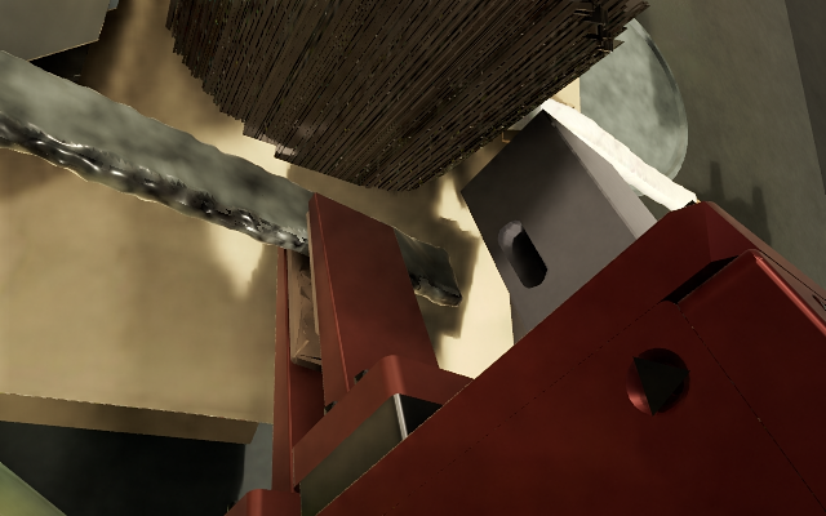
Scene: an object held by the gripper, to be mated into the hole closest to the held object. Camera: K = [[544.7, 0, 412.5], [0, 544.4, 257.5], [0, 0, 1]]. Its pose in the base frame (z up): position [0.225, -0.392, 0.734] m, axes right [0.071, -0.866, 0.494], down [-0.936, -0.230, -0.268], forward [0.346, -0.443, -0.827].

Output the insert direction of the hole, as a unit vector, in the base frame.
[-0.01, -0.97, -0.23]

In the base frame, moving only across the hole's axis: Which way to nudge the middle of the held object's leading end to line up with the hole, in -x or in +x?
+x

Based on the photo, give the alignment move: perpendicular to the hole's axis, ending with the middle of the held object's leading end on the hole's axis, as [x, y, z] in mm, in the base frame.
[5.1, -5.1, 21.0]

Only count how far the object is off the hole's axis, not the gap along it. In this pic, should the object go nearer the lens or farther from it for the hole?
Nearer

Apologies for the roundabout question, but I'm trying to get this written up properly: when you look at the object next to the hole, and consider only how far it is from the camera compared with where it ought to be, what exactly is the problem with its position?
It's too far from the camera

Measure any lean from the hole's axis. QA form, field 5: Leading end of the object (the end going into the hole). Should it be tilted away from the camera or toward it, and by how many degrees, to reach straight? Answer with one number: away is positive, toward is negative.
6°
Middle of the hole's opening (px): [521, 253]
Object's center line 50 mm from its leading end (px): [304, 219]
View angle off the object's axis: 53°
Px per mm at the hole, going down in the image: 3.6
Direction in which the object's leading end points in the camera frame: [0.78, 0.33, 0.53]
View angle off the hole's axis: 42°
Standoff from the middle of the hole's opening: 5 mm
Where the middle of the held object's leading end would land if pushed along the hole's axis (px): [462, 284]
